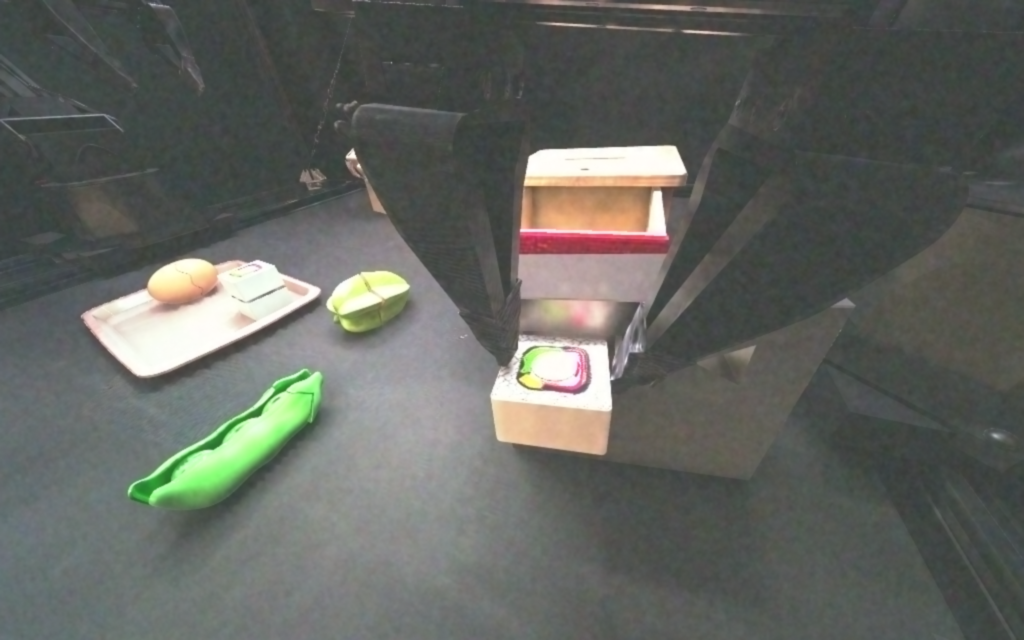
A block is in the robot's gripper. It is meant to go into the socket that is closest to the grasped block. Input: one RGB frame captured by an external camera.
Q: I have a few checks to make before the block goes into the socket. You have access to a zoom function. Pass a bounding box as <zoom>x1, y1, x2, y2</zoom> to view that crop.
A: <zoom>440, 290, 670, 520</zoom>
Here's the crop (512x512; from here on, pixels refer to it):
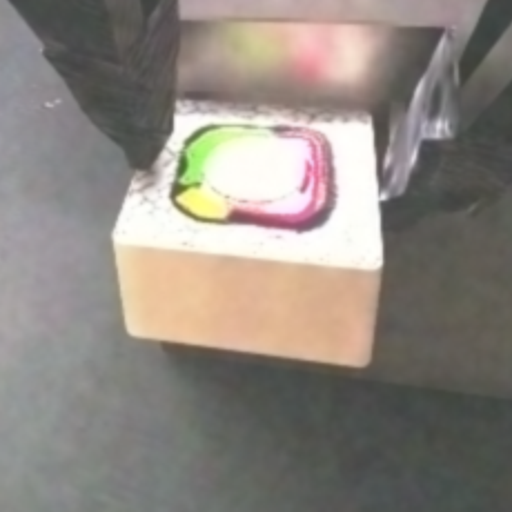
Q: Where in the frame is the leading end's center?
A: (263, 149)
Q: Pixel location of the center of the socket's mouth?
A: (290, 143)
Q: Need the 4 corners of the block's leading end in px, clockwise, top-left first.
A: (163, 97), (371, 110), (362, 201), (170, 183)
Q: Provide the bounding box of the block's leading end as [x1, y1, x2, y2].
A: [163, 97, 371, 201]
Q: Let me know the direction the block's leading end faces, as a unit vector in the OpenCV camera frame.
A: [0.22, -0.52, 0.83]
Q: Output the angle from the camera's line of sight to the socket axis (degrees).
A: 41 deg
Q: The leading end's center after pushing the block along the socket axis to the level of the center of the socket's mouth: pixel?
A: (265, 140)
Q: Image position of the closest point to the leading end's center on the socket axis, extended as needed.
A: (289, 153)
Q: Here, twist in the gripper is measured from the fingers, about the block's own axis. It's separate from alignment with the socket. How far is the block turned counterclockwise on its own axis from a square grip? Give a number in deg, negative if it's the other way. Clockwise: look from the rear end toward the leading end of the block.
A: 9
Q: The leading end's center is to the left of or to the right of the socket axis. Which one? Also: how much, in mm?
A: left, 4.8 mm
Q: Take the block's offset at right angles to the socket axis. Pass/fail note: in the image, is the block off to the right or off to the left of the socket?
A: Off to the left
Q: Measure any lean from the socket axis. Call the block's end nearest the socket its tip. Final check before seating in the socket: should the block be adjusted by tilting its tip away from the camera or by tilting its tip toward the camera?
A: It should be adjusted by tilting its tip 4° toward the camera.
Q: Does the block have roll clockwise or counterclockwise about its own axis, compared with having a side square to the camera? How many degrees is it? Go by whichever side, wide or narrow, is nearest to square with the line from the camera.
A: counterclockwise, 7 deg
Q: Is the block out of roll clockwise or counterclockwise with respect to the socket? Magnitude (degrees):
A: clockwise, 1 deg
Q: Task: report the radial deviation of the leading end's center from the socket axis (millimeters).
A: 4.8 mm
